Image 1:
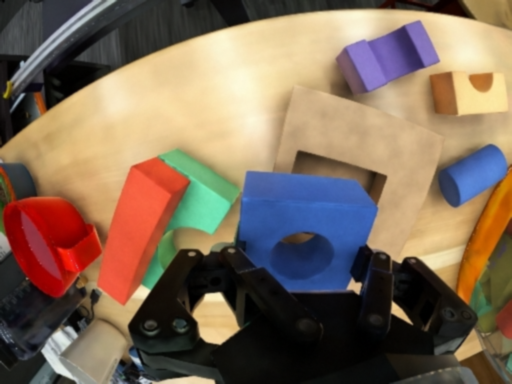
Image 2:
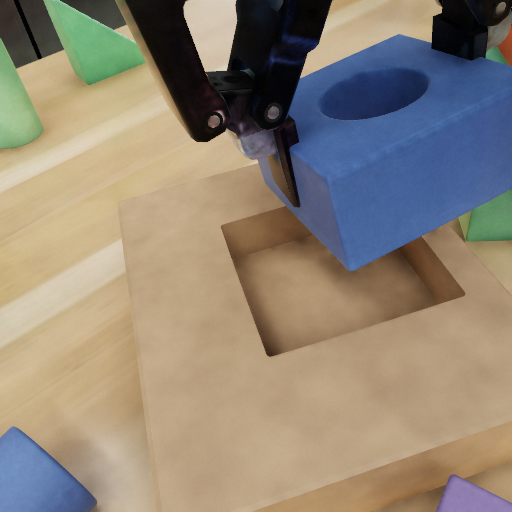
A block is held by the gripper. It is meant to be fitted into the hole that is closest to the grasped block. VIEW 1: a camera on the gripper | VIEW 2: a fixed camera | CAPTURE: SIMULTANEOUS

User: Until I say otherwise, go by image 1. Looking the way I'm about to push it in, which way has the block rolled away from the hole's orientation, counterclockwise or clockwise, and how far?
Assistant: Counterclockwise, 8°.
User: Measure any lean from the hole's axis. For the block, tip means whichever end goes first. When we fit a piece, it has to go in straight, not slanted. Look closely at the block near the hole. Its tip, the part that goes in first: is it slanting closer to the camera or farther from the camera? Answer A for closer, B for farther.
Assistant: A
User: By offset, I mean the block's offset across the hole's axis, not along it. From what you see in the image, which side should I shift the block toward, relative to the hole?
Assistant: The right
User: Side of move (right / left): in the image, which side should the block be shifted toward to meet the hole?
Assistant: Right
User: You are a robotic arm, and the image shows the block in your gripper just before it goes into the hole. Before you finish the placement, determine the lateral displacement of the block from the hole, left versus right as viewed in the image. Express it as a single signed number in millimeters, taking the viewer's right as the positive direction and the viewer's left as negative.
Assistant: -28 mm
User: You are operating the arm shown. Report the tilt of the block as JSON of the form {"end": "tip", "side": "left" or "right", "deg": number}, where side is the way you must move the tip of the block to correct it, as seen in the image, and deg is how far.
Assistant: {"end": "tip", "side": "right", "deg": 3}
